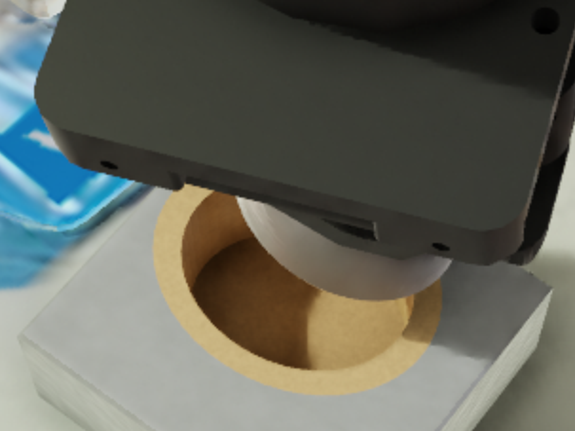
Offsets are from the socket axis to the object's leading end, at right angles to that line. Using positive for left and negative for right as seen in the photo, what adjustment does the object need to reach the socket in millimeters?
+9.9 mm
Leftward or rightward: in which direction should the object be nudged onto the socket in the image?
Leftward
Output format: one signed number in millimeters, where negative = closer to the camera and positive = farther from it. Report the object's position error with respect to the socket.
9.4
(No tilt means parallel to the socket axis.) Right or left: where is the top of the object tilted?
right
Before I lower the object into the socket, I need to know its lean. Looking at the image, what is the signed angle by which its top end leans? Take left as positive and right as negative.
-7°
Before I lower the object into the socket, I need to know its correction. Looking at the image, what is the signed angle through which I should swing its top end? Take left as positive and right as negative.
7°
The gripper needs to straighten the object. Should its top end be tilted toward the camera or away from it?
away
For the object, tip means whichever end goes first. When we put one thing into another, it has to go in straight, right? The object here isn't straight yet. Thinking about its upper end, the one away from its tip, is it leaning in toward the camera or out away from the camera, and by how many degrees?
In toward the camera, 9 degrees.
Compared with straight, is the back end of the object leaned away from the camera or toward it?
Toward the camera
